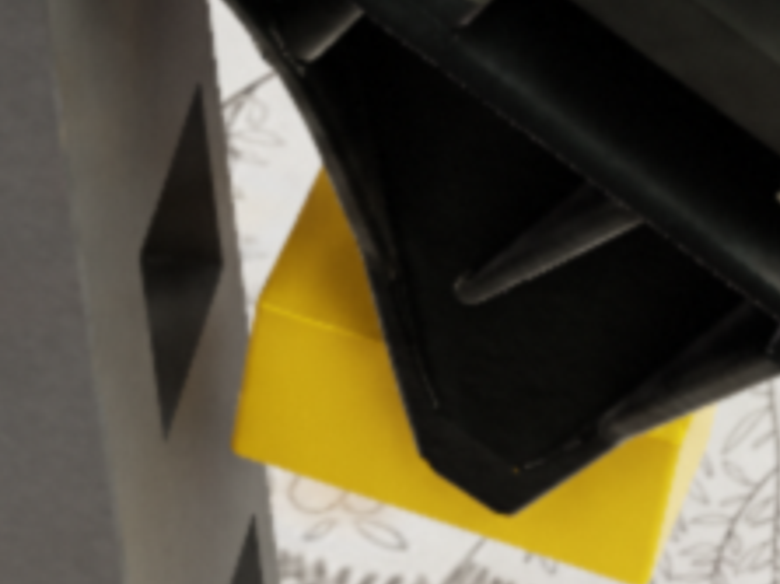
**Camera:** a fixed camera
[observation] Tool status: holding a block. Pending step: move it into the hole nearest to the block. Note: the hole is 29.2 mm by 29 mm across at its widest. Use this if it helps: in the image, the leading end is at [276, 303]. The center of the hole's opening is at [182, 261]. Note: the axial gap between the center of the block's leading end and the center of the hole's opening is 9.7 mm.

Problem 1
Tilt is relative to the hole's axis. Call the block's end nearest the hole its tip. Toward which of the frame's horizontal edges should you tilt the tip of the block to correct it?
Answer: Toward the bottom edge
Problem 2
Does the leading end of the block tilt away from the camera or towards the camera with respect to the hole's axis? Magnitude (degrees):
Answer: towards, 5°
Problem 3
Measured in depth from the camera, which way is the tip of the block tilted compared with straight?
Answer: Toward the camera
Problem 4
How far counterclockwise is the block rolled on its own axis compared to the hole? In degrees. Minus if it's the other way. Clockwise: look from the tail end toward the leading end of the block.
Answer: -1
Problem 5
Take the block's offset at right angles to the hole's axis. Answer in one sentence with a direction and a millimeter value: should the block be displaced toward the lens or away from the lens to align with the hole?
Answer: It should be displaced 6.6 mm toward the lens.
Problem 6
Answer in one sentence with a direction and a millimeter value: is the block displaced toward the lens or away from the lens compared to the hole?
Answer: It is displaced 6.6 mm away from the lens.
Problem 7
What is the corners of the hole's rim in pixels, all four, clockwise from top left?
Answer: [200, 78], [223, 266], [164, 445], [139, 256]
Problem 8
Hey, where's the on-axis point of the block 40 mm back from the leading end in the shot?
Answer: [613, 415]
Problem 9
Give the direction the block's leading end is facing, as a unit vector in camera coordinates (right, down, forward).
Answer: [-0.94, -0.31, 0.12]
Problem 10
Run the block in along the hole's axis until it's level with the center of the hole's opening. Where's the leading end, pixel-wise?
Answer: [192, 295]
